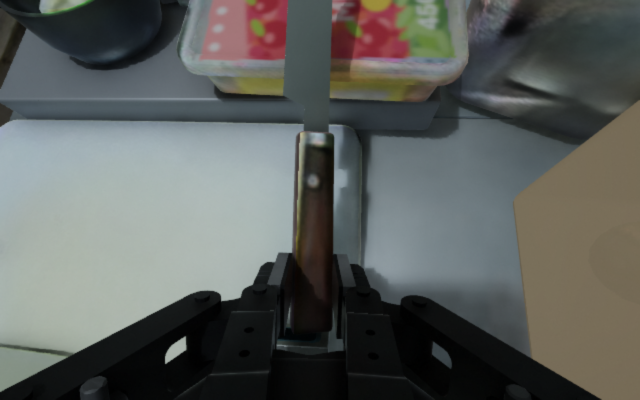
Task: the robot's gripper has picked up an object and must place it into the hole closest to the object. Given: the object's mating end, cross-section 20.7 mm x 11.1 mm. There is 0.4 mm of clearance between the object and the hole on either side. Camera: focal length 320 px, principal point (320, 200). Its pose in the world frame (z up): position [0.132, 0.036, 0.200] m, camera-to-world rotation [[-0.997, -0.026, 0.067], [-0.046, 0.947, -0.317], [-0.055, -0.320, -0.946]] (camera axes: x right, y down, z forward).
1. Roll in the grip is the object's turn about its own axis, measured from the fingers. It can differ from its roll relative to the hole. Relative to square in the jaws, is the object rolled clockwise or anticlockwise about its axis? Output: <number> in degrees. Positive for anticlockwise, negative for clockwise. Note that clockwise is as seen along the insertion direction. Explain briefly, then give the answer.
Across its leading end, its midline runs from (291, 331) to (330, 328)
Square in the fingers, that would run from (291, 329) to (330, 330)
So it's rolled about 13° anticlockwise
=> +13
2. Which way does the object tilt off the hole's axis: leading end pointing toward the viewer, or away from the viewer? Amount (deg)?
away, 1 deg
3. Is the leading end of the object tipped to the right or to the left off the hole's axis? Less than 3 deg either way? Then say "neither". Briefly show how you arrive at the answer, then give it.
Leading end at (311, 330)
50 mm back along its center line: (313, 231)
If it were straight, that would be at (313, 231)
The difference has a component of 0.2 px to the right
At about 2.04 px/mm, that's 0.2 / 2.04 = 0.1 mm
Its tail end leans asin(0.1 / 50) = 0° that way
=> neither
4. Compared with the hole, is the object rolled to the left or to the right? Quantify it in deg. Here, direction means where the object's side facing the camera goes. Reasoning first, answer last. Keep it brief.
Across its leading end, its midline runs from (291, 331) to (330, 328)
Matched to the hole, that would run from (291, 328) to (330, 331)
So it's rolled about 18° to the right
=> right, 18 deg
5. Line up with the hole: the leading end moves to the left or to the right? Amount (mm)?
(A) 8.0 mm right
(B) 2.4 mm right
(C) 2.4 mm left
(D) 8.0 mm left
D
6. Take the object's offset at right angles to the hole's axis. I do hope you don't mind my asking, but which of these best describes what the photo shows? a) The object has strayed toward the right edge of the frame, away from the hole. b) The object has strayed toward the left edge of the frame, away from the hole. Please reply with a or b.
a
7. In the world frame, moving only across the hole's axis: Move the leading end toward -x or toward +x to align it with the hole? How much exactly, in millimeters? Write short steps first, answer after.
Move to the right ≈ -8.0 mm, along [-0.99, -0.04, -0.10]
Move away from the viewer ≈ 0.0 mm, along [0.11, -0.38, -0.92]
x: -8.0 × -0.99 + 0.0 × 0.11 = 7.9 mm
=> +x, 7.9 mm
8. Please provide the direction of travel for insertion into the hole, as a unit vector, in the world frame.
[0.00, 0.92, -0.38]
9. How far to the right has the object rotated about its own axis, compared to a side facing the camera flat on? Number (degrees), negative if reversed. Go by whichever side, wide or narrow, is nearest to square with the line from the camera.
+13
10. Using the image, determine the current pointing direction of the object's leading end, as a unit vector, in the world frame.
[0.00, 0.92, -0.40]
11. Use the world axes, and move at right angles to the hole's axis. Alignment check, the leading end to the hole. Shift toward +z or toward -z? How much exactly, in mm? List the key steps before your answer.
Move to the right ≈ -8.0 mm, along [-0.99, -0.04, -0.10]
Move away from the viewer ≈ 0.0 mm, along [0.11, -0.38, -0.92]
z: -8.0 × -0.1 + 0.0 × -0.92 = 0.8 mm
=> +z, 0.8 mm
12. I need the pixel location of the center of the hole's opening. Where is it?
(294, 334)
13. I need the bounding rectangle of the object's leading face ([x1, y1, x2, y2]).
[289, 323, 332, 337]
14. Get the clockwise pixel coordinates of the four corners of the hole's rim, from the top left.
(276, 327), (317, 329), (315, 341), (271, 338)
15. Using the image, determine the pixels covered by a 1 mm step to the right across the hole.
2.0
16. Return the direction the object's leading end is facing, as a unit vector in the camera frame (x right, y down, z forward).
[-0.02, 1.00, 0.09]
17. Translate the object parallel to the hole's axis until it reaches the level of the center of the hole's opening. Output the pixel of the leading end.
(310, 334)
